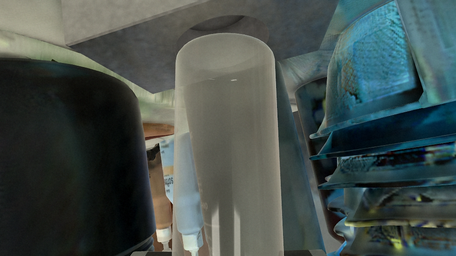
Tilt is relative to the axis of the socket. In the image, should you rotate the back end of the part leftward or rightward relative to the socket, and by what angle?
Rightward, 10°
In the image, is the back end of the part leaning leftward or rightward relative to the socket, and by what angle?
Leftward, 10°
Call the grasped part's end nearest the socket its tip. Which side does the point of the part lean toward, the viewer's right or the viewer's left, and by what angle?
The viewer's right, 10°
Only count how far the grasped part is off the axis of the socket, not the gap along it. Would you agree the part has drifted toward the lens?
Yes
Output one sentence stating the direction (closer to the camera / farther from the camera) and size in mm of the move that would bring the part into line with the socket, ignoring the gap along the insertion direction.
Move it 5.8 mm farther from the camera.
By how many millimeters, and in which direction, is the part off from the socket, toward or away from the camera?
5.8 mm toward the camera
